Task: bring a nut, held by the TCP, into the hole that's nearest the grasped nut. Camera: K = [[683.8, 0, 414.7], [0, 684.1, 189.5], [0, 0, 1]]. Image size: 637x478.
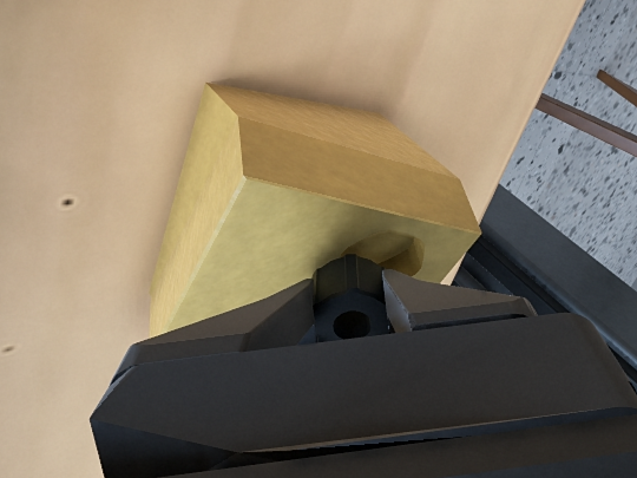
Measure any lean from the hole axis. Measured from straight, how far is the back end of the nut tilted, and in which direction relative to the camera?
16.0°, toward the camera

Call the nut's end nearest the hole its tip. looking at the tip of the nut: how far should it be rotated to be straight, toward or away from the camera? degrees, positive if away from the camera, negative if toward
-16.0°

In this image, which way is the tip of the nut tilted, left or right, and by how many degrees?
Right, 5.3 degrees

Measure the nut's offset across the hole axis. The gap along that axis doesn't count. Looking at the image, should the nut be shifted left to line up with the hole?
No
